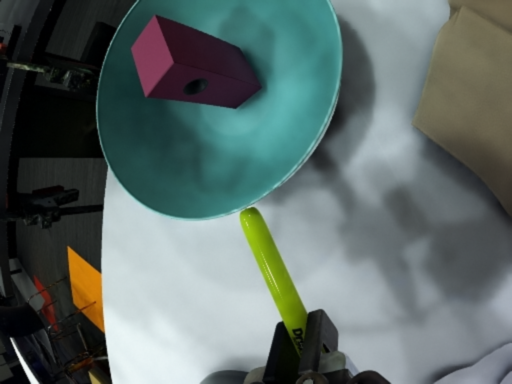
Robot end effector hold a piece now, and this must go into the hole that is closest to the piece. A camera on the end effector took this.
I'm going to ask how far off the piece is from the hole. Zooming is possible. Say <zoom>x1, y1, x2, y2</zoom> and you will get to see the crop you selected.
<zoom>140, 20, 420, 300</zoom>
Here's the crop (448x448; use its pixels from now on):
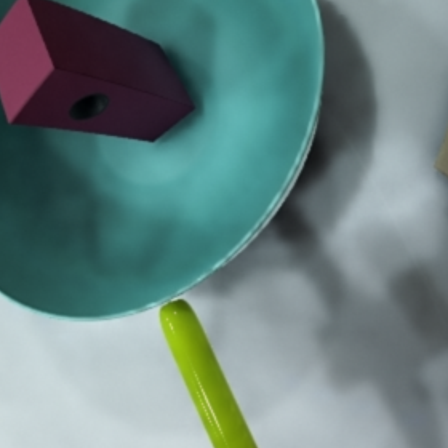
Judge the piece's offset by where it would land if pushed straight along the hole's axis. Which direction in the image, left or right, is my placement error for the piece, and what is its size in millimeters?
Left, 2 mm
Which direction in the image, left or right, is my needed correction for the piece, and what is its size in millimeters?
Right, 2 mm
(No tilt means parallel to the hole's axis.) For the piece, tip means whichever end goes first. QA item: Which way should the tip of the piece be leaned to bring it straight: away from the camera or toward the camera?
The tip should be leaned 9° toward the camera.
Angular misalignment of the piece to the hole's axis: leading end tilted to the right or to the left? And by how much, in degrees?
Right, 1°
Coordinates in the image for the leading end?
[171, 303]
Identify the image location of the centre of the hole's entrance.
[89, 107]
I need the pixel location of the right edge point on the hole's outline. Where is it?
[106, 99]
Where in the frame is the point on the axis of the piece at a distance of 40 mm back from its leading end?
[225, 423]
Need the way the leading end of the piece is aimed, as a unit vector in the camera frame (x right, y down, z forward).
[-0.40, -0.87, 0.27]
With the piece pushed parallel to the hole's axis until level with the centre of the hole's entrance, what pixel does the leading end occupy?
[84, 108]
